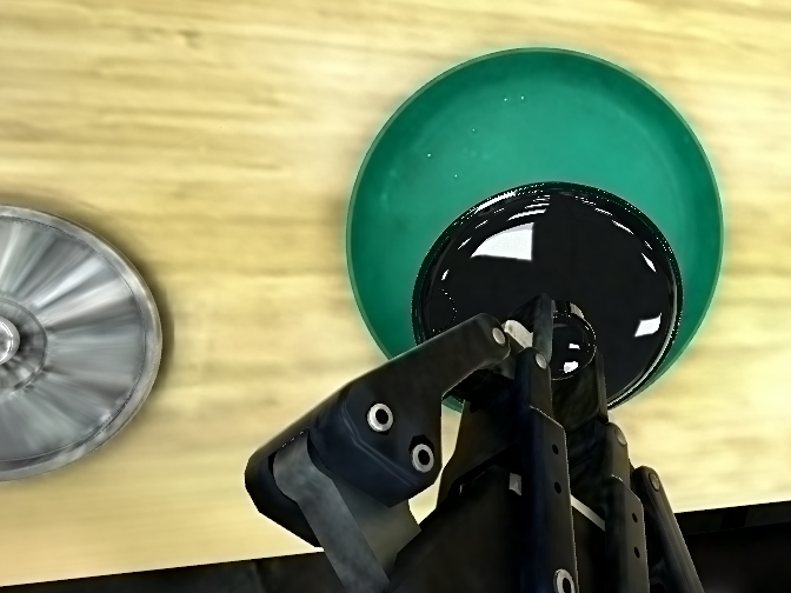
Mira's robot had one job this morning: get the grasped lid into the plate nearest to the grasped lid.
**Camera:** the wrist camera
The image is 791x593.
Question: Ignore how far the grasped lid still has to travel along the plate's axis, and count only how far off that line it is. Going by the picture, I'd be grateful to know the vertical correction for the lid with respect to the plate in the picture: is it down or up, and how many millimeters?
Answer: Up, 31.0 mm
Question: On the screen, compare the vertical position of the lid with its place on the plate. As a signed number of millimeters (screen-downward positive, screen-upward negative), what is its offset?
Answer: +31.0 mm
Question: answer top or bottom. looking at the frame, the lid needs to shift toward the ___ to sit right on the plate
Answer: top
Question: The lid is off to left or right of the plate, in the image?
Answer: Left
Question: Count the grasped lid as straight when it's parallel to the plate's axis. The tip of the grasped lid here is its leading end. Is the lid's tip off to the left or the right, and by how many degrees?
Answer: The right, 3°
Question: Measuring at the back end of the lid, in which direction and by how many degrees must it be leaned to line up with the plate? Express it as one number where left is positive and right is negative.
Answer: -3°
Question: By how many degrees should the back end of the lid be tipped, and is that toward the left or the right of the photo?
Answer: 3°, toward the right.
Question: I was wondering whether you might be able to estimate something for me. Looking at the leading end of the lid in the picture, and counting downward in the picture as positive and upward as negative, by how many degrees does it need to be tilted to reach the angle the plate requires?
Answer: +14°
